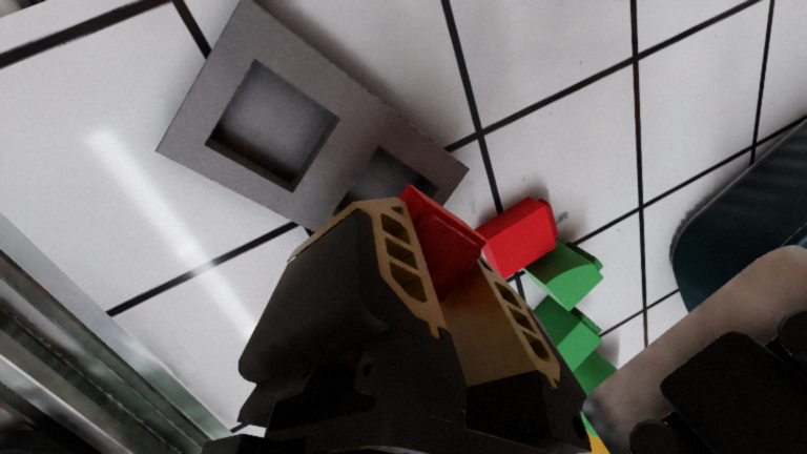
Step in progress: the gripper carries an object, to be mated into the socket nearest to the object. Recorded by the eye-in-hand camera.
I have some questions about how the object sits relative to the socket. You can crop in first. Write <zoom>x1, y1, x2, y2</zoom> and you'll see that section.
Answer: <zoom>300, 90, 520, 310</zoom>
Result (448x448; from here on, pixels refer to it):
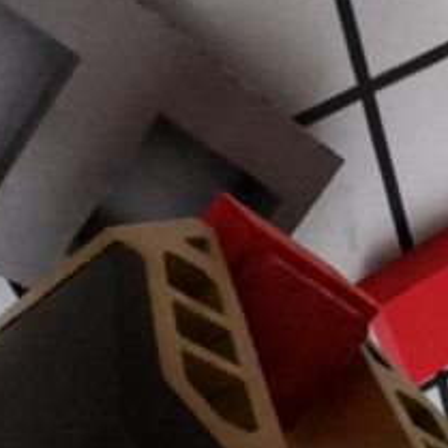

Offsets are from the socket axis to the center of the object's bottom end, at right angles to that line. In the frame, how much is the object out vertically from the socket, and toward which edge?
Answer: 5.6 mm, toward the bottom edge

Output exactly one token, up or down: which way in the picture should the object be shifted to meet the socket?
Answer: up

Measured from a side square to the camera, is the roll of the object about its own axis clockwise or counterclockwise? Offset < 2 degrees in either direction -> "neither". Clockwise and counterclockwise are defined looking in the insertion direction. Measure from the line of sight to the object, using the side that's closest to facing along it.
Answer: counterclockwise

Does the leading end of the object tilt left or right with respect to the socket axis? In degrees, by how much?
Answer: right, 1 degree

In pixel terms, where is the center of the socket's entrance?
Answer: (177, 225)

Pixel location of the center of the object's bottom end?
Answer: (232, 294)

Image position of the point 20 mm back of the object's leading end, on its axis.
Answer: (269, 343)

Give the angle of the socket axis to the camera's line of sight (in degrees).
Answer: 25 degrees

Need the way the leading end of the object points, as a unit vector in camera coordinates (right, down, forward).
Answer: [-0.30, -0.41, 0.86]

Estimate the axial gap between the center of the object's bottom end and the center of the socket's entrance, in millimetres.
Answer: 27.0 mm

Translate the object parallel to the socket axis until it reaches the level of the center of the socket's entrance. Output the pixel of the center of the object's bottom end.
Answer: (192, 246)
